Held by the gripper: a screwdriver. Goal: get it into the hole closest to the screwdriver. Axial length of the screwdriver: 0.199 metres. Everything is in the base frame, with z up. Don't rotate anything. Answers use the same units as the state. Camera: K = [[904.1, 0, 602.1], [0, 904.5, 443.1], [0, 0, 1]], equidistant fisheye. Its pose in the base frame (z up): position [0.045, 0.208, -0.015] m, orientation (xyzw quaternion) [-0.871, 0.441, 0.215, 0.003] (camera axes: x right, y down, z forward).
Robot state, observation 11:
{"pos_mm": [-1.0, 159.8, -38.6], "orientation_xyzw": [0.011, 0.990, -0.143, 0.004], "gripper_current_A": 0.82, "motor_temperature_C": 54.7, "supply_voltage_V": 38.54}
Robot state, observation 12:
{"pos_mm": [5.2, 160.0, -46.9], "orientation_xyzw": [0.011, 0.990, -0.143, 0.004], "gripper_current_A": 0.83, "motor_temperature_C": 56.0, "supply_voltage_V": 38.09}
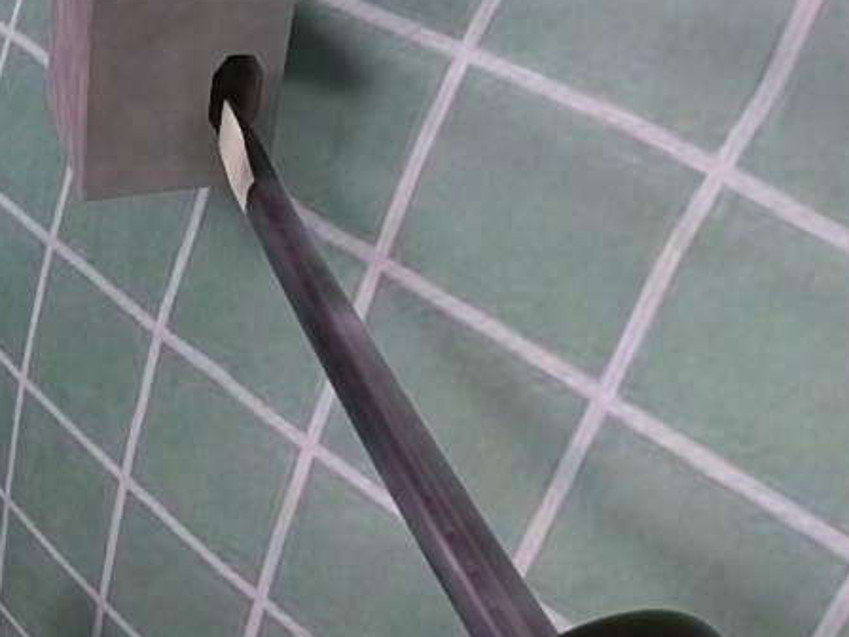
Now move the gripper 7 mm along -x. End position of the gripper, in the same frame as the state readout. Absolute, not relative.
[-1.8, 160.0, -46.9]
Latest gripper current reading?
0.83 A
